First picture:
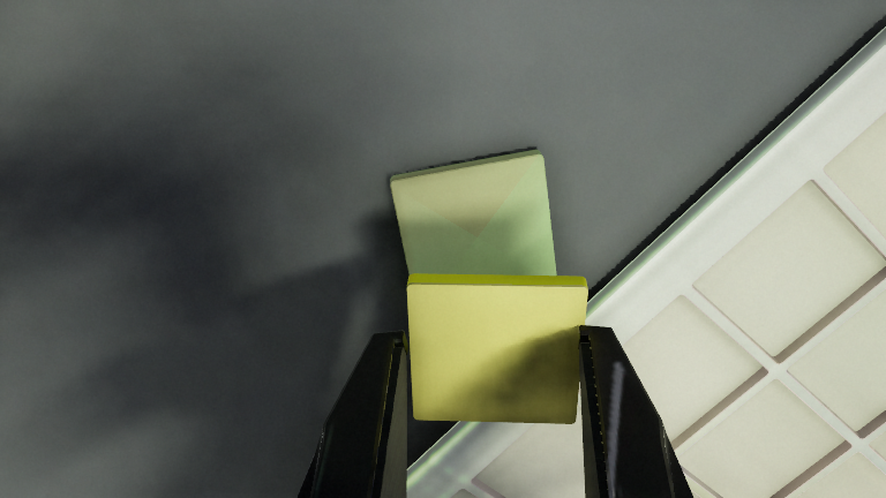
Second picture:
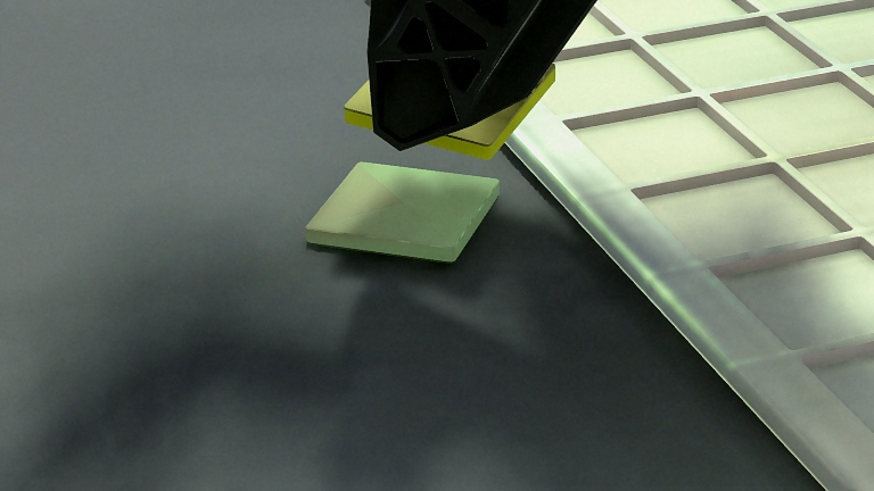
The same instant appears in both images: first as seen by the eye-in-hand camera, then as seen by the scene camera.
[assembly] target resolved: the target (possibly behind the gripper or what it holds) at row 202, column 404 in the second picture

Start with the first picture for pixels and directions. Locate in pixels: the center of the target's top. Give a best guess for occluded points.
(477, 237)
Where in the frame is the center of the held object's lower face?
(495, 345)
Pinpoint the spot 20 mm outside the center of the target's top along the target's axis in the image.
(492, 291)
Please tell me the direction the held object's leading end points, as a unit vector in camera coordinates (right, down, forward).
[0.06, -0.50, 0.87]
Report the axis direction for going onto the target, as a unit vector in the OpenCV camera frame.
[-0.07, -0.43, 0.90]
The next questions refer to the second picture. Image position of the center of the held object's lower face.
(451, 101)
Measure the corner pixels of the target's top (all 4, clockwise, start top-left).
(358, 160), (501, 178), (454, 248), (303, 228)
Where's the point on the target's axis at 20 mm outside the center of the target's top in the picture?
(400, 97)
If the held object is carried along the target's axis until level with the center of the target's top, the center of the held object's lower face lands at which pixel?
(454, 211)
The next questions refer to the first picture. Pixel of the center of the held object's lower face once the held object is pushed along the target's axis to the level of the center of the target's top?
(480, 283)
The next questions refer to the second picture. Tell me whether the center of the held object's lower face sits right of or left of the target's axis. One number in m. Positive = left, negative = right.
-0.0085
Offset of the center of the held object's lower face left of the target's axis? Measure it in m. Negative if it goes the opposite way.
-0.0085
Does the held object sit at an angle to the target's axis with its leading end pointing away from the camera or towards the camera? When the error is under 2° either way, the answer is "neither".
away
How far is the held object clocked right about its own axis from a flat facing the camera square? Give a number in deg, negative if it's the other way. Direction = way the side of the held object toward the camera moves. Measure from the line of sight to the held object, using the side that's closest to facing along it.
-27
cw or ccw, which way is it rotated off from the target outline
cw
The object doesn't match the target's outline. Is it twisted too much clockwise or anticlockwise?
clockwise
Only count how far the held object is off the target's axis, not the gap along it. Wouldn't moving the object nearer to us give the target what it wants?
No
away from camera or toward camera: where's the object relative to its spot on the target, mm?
toward camera, 3.9 mm
